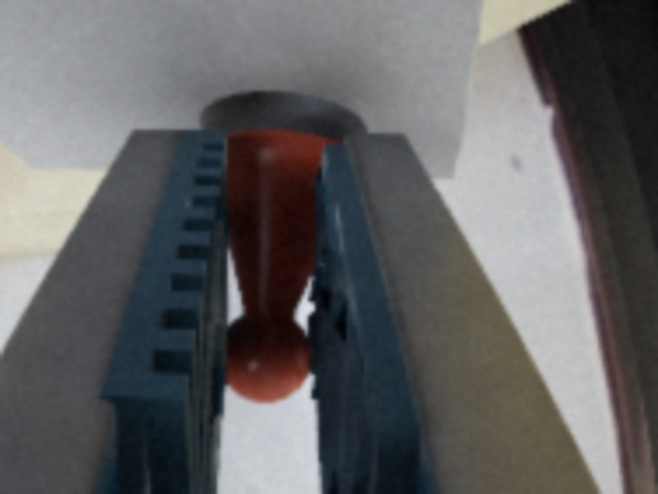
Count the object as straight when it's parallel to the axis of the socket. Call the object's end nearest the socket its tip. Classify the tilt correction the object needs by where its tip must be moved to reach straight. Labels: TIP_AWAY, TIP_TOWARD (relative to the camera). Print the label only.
TIP_AWAY
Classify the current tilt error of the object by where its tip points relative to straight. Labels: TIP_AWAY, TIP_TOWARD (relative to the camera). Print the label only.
TIP_TOWARD
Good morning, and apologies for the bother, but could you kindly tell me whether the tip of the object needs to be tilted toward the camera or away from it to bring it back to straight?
Away
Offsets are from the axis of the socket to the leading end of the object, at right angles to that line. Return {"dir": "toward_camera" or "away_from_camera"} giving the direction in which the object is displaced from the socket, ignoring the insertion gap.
{"dir": "toward_camera"}
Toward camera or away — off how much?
2.0 mm toward the camera.
